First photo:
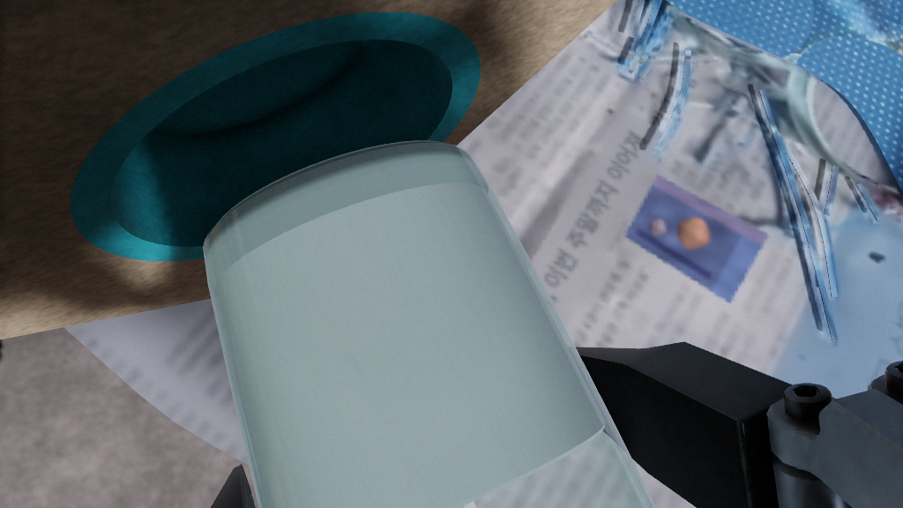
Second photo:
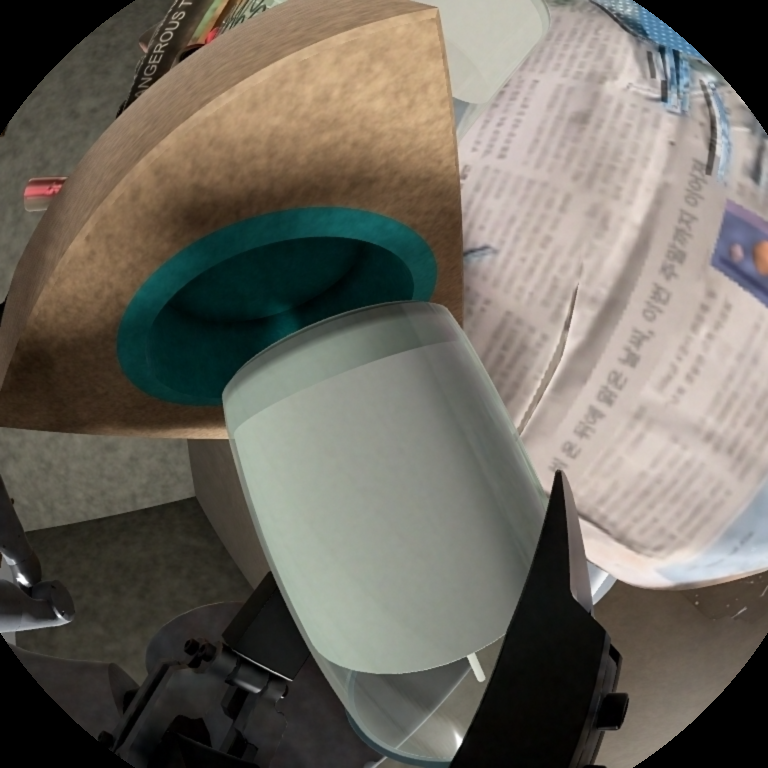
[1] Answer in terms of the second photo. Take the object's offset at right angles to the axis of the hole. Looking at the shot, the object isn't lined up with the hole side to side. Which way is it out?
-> Right

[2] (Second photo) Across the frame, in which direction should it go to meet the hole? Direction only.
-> left

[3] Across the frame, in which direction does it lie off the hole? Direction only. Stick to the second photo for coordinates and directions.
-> right

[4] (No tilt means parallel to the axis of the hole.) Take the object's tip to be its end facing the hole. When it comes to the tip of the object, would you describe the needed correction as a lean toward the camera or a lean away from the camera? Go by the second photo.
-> Away
